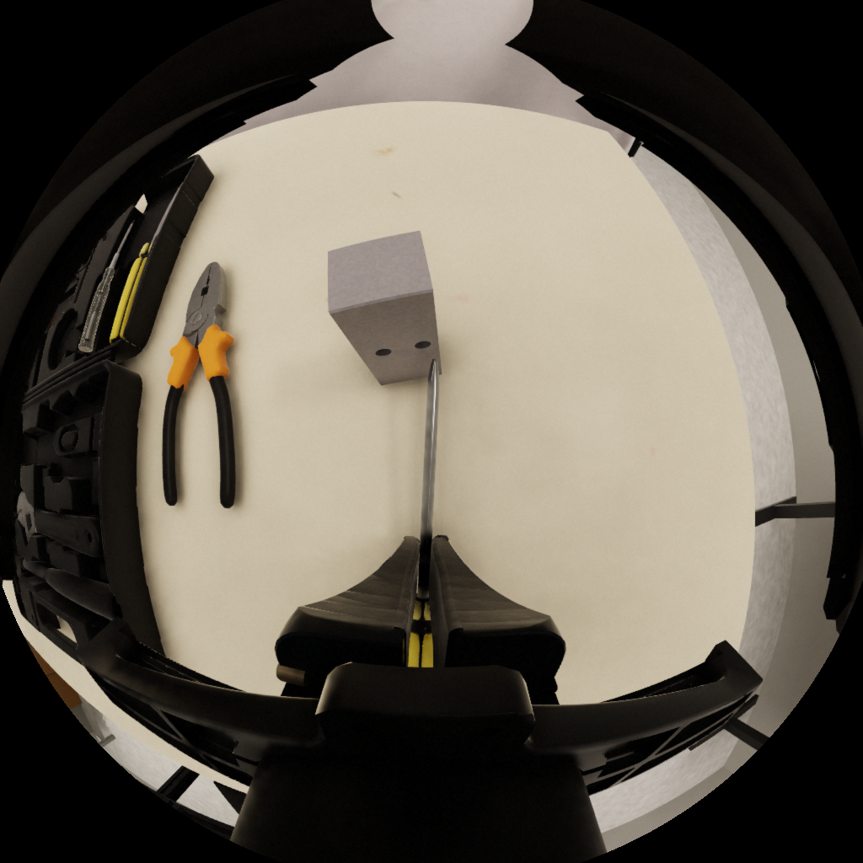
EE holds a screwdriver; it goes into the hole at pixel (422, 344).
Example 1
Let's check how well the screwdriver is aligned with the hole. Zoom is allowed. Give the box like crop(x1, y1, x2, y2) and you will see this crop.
crop(380, 320, 490, 430)
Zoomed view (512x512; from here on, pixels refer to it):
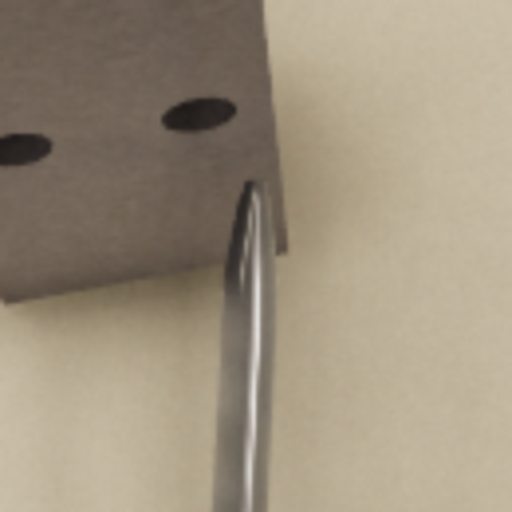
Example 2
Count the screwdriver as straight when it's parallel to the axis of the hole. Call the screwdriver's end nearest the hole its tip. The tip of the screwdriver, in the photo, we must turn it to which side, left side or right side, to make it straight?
left
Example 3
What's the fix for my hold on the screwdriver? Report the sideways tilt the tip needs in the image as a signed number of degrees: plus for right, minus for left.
-12°
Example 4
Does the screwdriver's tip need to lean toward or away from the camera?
It needs to lean away from the camera.
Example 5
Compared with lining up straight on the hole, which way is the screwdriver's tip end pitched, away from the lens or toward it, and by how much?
Toward the lens, 5°
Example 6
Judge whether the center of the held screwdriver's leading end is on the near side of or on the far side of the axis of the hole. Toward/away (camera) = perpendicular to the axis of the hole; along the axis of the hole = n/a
Far side
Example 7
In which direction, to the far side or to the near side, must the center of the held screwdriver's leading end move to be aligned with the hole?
Near side
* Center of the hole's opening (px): (199, 115)
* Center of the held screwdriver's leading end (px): (255, 182)
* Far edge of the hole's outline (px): (202, 131)
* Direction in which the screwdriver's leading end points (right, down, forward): [0.05, -1.00, 0.07]
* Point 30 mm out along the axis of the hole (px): (263, 490)
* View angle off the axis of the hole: 64°
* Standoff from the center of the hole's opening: 2.5 mm
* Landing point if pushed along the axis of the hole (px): (250, 155)
